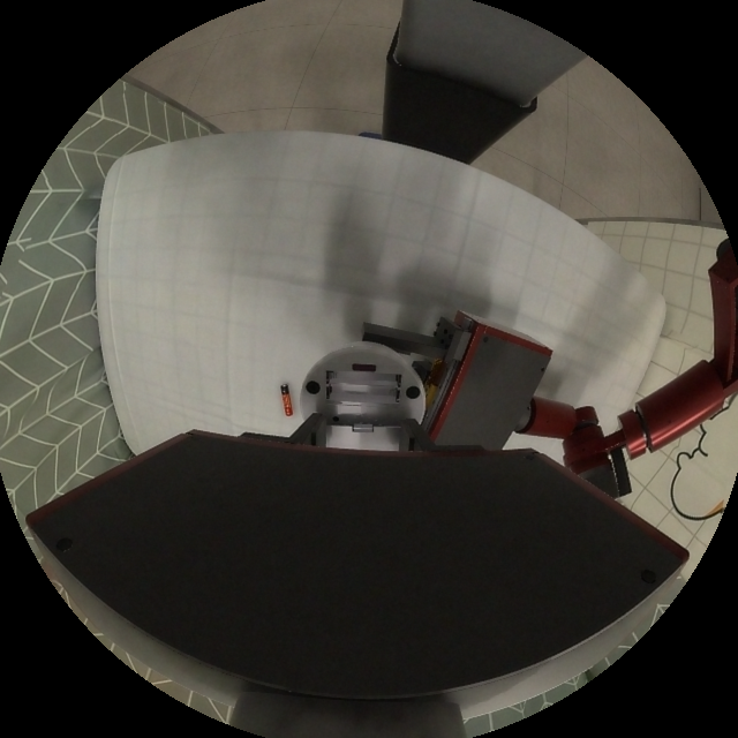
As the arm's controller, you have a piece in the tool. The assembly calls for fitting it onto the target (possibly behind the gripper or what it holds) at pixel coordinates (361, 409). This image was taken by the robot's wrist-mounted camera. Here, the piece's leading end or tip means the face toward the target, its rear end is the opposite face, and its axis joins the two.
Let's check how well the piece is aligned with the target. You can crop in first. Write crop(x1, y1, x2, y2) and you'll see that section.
crop(240, 280, 450, 490)
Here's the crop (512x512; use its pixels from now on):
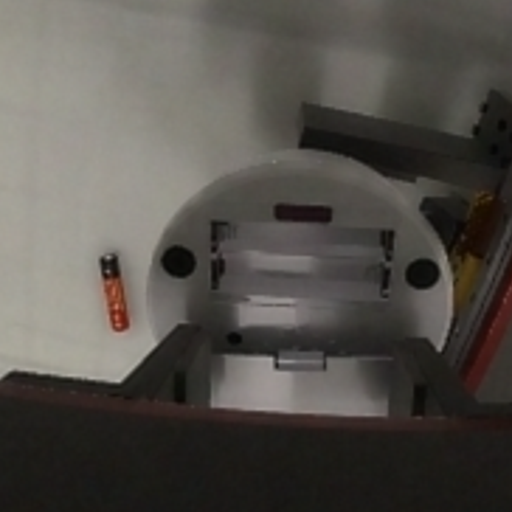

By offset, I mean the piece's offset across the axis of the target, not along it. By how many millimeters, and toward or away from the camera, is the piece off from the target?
9 mm away from the camera.

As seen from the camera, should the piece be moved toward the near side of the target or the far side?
near

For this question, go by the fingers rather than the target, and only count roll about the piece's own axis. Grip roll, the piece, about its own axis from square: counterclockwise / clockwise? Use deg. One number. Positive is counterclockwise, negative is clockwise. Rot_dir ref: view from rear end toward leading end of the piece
3

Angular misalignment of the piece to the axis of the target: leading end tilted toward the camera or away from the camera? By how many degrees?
Hard to tell from this view: somewhere between 5° toward and 23° away. A closer look or another angle would help.

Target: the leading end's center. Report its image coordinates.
(301, 353)

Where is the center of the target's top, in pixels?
(297, 316)

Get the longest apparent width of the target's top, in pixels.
308

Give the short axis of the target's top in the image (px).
261

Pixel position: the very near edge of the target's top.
(307, 168)

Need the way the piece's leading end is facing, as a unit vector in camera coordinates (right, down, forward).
[0.02, -0.31, 0.95]

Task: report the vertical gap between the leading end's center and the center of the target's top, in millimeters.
5

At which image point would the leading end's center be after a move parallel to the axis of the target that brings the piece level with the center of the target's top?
(301, 343)

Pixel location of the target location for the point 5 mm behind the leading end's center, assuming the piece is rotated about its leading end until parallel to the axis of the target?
(300, 364)
